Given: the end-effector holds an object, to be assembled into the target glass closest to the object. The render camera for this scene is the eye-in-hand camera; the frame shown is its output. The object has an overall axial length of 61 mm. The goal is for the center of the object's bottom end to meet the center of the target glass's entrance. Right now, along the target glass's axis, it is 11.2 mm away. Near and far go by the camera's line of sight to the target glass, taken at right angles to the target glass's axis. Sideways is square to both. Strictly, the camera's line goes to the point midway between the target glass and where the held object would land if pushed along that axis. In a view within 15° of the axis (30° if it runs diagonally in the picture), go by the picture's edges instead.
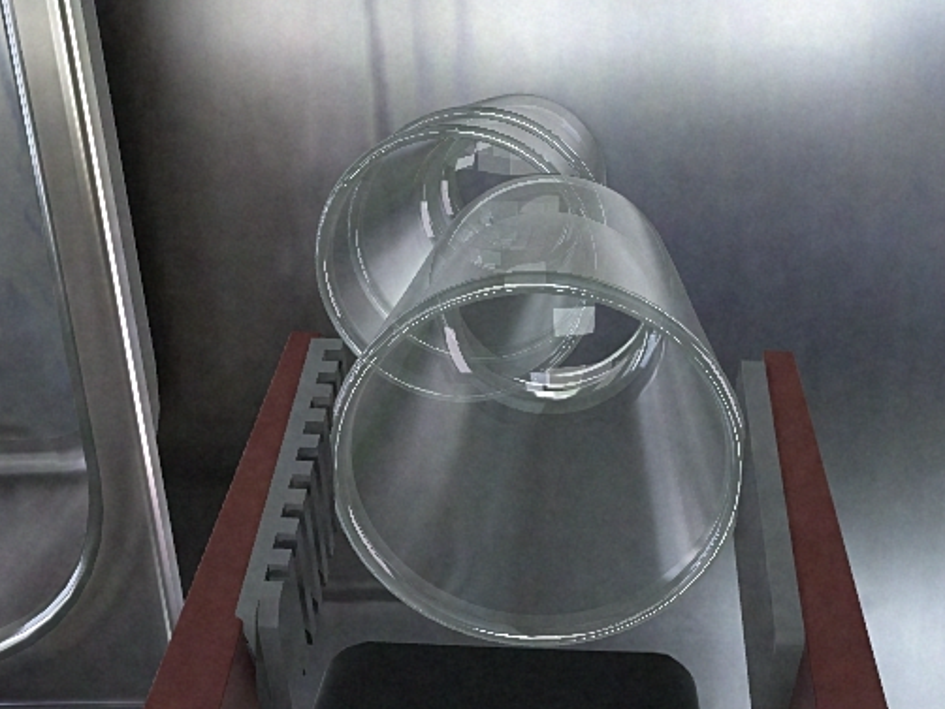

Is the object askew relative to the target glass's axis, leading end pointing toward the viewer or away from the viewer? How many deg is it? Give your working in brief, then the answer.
Leading end at [552, 283]
50 mm back along its center line: [539, 434]
If it were straight, that would be at [501, 397]
The difference has a component of 14.2 px away from the viewer
At about 7.11 px/mm, that's 14.2 / 7.11 = 2.0 mm
Its back end leans asin(2.0 / 50) = 2° that way, so its leading end points toward the viewer
So: Toward, 2°
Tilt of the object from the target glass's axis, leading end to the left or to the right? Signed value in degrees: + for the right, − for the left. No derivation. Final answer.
-8
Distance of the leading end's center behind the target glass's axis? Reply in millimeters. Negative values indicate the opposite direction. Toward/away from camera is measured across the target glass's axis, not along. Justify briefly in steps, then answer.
Leading end at [552, 283], target glass at [454, 268]
Gap along the axis ≈ 11.2 mm
Pushed straight in, it lands at [560, 264]
Its miss has a component of 57.2 px toward the viewer
Scale that way ≈ 5.32 px/mm
Offset = 57.2 / 5.32 = 10.8 mm
So: -10.8
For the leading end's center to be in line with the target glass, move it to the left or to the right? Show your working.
Leading end at [552, 283], target glass at [454, 268]
Gap along the axis ≈ 11.2 mm
Pushed straight in, it lands at [560, 264]
Its miss has a component of 89.4 px to the right
Scale that way ≈ 5.62 px/mm
Offset = 89.4 / 5.62 = 15.9 mm
So: Left
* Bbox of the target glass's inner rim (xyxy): [324, 137, 587, 393]
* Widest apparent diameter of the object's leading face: 237 px
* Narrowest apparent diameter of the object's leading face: 216 px
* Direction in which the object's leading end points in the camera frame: [0.01, -0.34, 0.94]
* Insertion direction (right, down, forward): [0.11, -0.24, 0.97]
